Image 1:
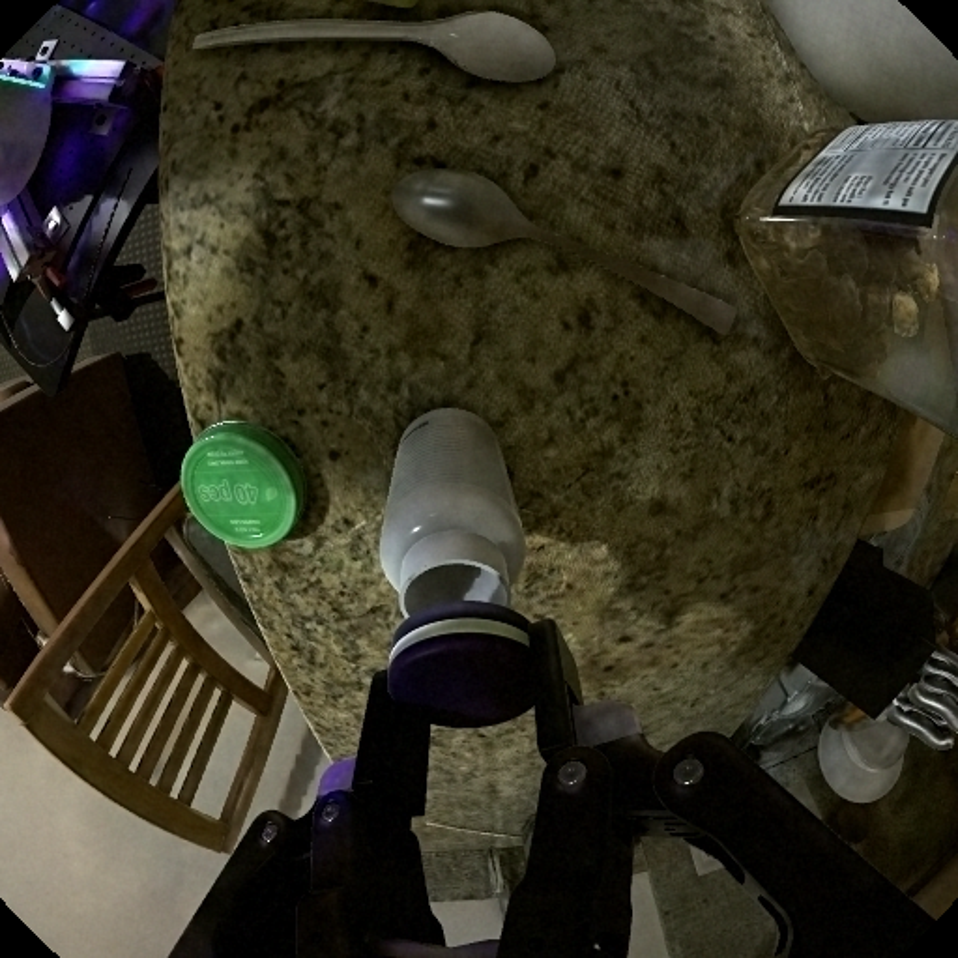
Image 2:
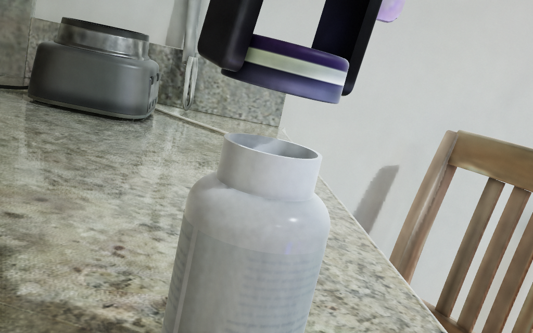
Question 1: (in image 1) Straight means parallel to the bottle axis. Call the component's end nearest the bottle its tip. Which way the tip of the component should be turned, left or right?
It should be turned to the left.

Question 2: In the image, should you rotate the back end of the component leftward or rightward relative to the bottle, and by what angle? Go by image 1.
Rightward, 2°

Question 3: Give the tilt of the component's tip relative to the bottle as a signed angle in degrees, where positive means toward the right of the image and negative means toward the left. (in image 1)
+2°

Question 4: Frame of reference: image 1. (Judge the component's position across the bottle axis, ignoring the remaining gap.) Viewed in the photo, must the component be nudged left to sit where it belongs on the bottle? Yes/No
Yes

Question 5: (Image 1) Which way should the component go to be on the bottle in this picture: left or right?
left

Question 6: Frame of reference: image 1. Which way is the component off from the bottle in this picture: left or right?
right
